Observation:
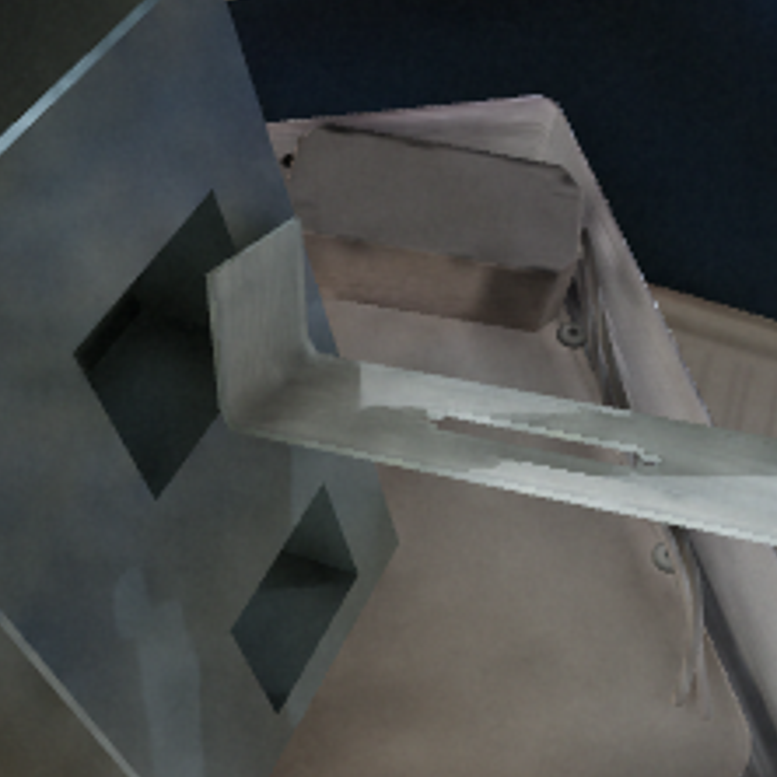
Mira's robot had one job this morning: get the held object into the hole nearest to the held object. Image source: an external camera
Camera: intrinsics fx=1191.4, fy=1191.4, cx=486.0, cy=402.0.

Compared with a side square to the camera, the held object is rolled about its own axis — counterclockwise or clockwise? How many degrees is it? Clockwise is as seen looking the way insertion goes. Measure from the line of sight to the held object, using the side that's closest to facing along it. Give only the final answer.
Counterclockwise, 27.6°
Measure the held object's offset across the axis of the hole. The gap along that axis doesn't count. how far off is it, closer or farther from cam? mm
farther, 8.7 mm
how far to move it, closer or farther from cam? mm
closer, 8.7 mm
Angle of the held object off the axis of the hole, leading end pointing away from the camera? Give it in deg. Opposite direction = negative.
-3.7
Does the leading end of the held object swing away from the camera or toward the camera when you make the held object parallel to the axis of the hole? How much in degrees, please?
Away, 3.7°
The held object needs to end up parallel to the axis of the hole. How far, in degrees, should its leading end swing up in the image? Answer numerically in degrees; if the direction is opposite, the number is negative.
+3.4
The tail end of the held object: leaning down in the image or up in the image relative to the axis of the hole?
Up
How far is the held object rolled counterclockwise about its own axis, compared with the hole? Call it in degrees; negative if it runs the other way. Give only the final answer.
-22.3
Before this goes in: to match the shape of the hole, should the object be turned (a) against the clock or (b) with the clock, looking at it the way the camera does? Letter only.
a
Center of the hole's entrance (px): x=183, y=347
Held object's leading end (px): x=259, y=319
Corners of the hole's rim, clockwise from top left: x=212, y=188, x=270, y=342, x=155, y=501, x=72, y=353
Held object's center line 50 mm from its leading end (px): x=708, y=399
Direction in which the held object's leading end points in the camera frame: [-0.94, -0.18, 0.29]
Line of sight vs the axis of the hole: 55.0°
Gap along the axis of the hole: 0.26 cm
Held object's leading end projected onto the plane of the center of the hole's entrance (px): x=240, y=314
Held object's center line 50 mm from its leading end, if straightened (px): x=697, y=427
